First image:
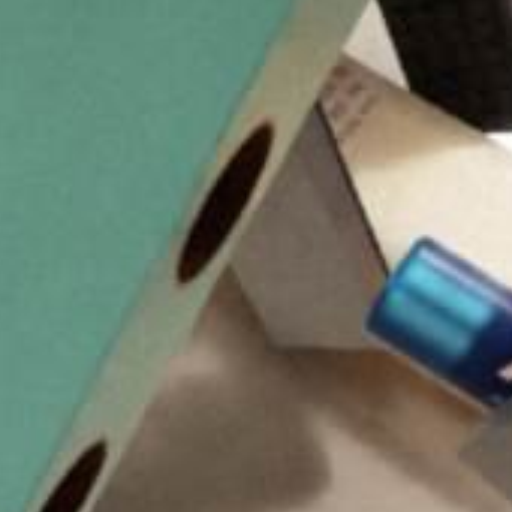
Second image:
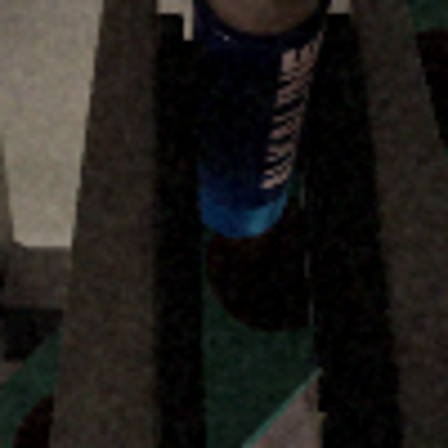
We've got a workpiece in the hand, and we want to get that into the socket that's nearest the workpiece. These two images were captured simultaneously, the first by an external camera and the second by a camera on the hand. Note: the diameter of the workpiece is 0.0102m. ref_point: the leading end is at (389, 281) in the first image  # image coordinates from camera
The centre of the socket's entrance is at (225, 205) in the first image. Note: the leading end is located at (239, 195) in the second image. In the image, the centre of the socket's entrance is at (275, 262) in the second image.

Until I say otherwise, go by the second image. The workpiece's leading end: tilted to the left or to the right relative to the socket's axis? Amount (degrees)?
1° right

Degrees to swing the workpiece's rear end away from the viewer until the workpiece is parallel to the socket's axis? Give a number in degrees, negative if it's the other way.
-3

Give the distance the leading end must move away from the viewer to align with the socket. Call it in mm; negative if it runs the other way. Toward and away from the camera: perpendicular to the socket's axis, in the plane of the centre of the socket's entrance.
-2.4

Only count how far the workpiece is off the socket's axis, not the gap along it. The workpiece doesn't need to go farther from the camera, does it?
No, it doesn't.
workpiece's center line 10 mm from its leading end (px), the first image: (481, 338)
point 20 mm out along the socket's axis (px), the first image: (416, 317)
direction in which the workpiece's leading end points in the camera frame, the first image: [-0.83, -0.55, 0.10]
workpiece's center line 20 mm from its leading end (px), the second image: (247, 117)
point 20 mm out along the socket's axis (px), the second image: (289, 214)
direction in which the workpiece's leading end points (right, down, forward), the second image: [-0.03, 0.33, 0.94]
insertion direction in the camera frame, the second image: [-0.03, 0.28, 0.96]
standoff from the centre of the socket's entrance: 15.8 mm
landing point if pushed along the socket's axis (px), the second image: (234, 235)
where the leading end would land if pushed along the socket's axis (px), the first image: (245, 197)
